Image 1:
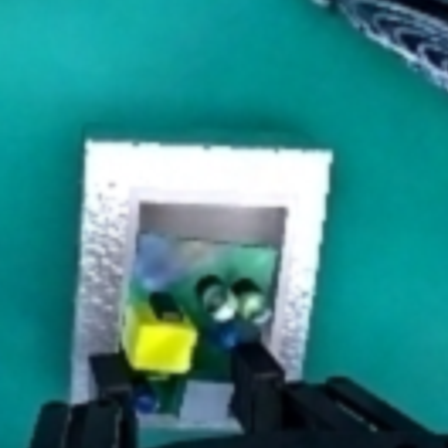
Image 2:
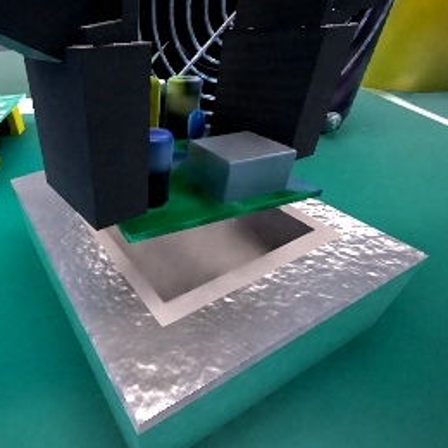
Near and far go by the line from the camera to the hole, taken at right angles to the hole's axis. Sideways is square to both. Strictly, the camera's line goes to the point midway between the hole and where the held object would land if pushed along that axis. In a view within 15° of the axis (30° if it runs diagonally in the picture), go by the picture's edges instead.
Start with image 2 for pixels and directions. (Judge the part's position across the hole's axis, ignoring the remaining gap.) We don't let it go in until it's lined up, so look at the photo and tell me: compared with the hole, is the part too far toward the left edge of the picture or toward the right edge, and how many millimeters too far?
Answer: Toward the left edge, 2.6 mm

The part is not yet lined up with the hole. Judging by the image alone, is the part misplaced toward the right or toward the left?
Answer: Toward the left

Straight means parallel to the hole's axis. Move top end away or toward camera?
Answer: toward

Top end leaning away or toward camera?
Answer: away

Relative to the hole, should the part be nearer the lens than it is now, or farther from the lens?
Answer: Farther

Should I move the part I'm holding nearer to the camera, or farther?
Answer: I should move it farther.

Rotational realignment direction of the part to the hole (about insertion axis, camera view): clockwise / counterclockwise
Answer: counterclockwise

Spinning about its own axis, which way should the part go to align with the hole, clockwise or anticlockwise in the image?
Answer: It should go anticlockwise.

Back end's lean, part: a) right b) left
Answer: a

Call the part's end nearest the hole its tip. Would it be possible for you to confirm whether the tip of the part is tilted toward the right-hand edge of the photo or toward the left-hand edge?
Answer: It is tilted toward the left-hand edge.

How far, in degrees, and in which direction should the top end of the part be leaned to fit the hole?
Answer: 3° to the left

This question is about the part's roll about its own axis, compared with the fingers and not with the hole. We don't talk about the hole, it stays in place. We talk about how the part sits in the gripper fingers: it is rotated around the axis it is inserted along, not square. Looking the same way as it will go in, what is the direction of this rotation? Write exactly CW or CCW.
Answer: CW
